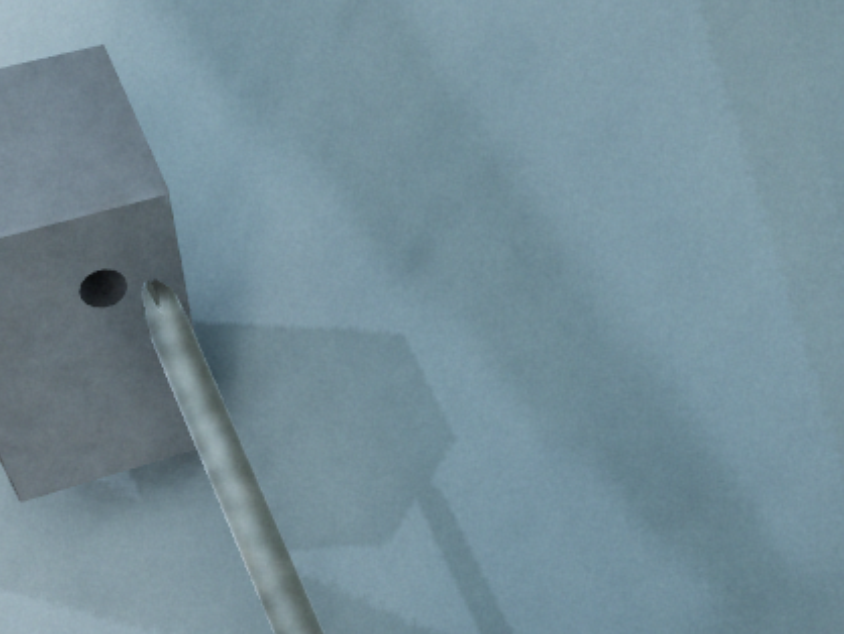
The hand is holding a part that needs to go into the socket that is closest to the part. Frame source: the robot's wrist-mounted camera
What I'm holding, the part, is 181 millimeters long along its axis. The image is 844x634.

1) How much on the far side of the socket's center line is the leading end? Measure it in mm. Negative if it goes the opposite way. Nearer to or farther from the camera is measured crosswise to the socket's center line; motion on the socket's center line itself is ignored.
-3.7

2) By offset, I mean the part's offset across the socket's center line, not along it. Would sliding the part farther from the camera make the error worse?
No

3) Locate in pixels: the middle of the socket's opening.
x=103, y=288

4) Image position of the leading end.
x=150, y=283

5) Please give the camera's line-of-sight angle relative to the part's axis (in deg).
46.6°

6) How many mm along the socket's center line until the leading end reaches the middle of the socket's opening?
5.4 mm

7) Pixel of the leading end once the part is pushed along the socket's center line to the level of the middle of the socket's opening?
x=137, y=252

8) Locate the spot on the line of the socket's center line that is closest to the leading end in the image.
x=115, y=319

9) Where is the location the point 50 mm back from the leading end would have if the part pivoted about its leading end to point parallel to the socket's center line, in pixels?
x=288, y=611
